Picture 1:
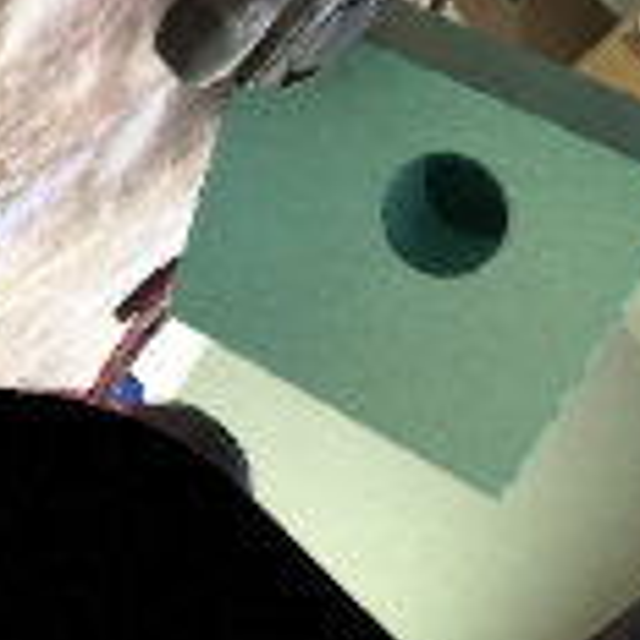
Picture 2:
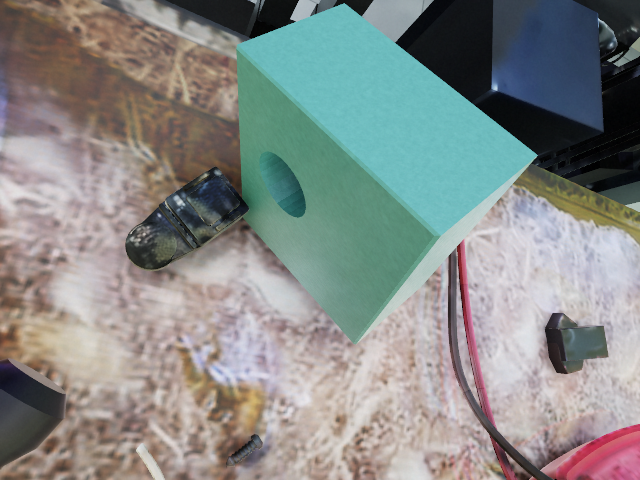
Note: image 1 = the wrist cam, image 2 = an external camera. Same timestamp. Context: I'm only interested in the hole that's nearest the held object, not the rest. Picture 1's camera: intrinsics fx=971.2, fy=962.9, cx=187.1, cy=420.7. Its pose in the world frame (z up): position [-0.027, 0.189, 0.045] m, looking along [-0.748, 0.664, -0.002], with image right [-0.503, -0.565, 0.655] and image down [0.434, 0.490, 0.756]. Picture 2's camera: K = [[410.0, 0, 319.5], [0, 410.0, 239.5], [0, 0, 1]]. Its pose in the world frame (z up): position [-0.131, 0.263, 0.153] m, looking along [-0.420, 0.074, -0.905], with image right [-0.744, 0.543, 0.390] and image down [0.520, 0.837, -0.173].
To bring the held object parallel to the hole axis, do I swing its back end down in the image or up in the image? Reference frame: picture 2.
Up
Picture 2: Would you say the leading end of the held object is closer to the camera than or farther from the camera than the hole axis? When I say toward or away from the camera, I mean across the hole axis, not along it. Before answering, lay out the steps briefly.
Picture 2: leading end at (37, 376), hole at (281, 185)
Picture 1: leading end at (201, 446), hole at (442, 216)
Let g be the gap along the axis, d the offset away from picture 2's camera, and s the offset downward in picture 2
s ≈ 8.2 mm
In picture 2 it looks 63.8 mm out along the axis: 0.91 g + 0.41 d - 0.02 s = 63.8
In picture 1 it looks 1.3 mm across the axis (down is positive): -1.0 d - 0.08 s = 1.3
Solving: g = 71.2 mm, d = -2.0 mm
So: Closer
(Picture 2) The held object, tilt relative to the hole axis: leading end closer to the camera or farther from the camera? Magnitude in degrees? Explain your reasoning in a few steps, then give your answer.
If it were straight, the held object would be seen about 102° from end-on
It's seen about 96° from end-on
Its back end leans 102 - 96 = 6° closer to the camera, so its leading end points farther from the camera
So: Farther, 6 degrees
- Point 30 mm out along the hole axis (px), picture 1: (376, 275)
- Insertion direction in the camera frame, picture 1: [0.50, -0.43, 0.75]
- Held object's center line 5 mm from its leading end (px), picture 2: (17, 398)
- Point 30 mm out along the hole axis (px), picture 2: (188, 240)
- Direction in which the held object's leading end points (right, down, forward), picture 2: [0.49, -0.74, 0.45]
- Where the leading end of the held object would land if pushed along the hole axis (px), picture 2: (299, 209)
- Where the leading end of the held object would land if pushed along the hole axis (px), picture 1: (411, 254)
